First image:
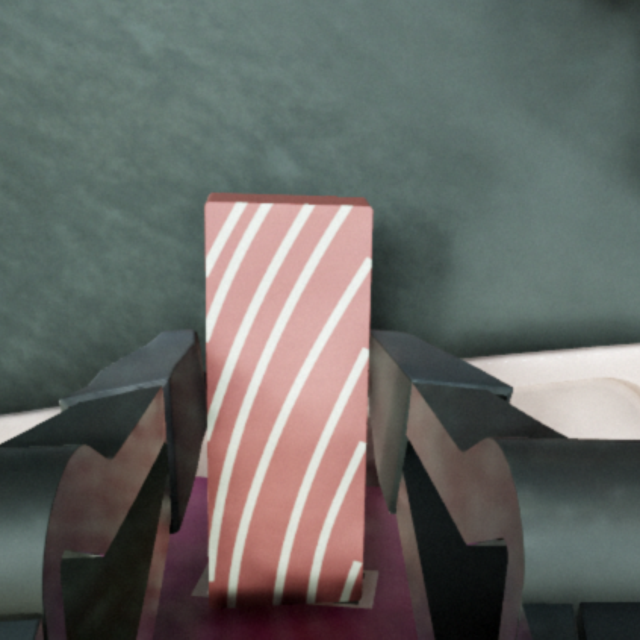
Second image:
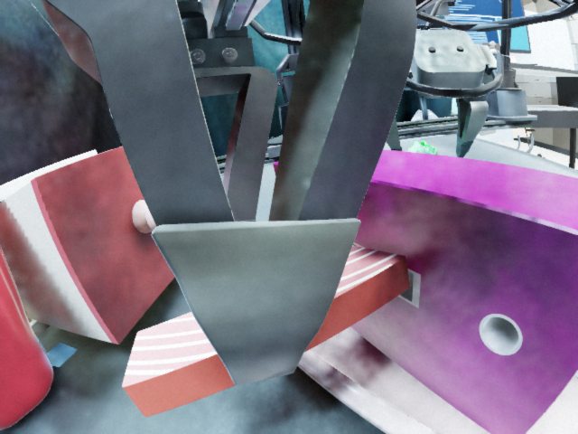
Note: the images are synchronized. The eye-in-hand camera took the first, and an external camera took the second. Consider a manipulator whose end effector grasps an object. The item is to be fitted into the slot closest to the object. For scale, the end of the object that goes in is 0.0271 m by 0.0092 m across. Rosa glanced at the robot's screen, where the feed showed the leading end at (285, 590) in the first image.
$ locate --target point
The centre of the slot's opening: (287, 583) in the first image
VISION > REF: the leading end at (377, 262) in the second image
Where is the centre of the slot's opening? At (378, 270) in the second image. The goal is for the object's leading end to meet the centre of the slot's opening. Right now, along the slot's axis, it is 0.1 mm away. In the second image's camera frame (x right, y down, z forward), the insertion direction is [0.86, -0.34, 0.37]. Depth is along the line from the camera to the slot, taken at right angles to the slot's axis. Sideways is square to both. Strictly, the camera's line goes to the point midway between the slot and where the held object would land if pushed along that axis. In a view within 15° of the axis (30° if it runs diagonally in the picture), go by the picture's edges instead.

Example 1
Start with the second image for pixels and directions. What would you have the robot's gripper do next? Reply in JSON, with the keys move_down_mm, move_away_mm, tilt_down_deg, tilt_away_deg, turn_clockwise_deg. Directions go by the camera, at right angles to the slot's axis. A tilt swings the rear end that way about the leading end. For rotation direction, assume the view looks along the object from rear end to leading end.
{"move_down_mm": 2.0, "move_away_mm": 1.5, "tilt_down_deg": 1, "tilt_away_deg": -1, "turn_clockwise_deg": 13}
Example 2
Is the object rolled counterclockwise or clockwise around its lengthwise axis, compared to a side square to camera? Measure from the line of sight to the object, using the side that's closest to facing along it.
Clockwise
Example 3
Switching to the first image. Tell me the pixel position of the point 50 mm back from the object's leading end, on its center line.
(288, 327)
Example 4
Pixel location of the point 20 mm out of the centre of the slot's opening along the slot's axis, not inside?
(285, 481)
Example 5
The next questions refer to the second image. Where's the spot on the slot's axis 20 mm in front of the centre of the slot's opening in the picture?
(325, 301)
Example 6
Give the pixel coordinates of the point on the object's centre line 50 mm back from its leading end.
(218, 340)
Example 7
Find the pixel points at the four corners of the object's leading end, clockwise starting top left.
(348, 243), (407, 255), (412, 286), (354, 268)
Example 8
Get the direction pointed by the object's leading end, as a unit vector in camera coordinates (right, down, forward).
[0.88, -0.33, 0.35]
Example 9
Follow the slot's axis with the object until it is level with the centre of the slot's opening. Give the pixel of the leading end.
(377, 262)
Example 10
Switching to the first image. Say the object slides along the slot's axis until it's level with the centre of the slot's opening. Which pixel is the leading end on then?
(285, 591)
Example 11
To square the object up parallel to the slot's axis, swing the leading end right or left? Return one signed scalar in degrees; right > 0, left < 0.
+1
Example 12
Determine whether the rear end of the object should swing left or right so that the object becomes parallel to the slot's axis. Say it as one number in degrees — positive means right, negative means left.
-1
